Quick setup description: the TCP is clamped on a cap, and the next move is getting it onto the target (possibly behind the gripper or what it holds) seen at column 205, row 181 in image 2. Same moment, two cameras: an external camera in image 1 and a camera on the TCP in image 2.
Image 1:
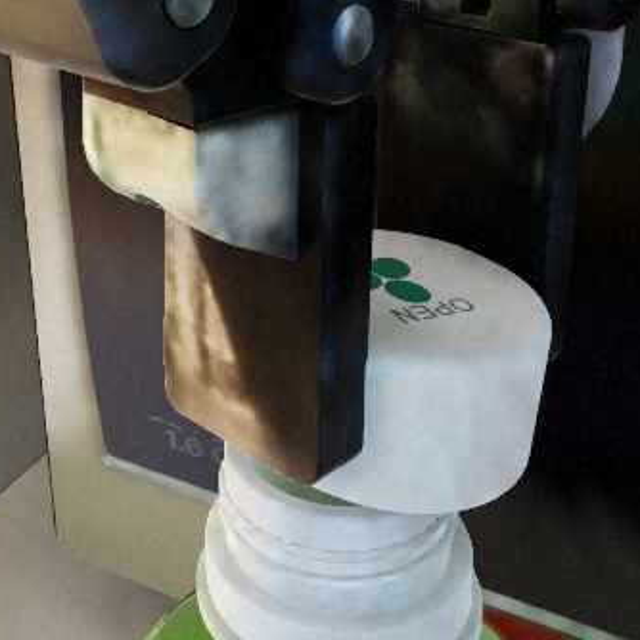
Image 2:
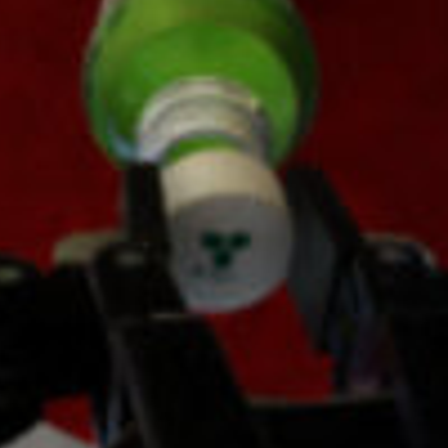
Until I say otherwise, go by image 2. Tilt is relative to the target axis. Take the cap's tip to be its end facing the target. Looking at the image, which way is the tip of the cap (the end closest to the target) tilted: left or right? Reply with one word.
left
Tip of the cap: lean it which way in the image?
Right
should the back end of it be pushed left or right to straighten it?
left
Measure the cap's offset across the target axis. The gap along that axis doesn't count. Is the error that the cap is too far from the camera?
Yes
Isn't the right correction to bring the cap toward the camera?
Yes
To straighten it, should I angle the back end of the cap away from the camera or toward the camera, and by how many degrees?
Toward the camera, 4 degrees
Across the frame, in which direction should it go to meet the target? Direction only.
left
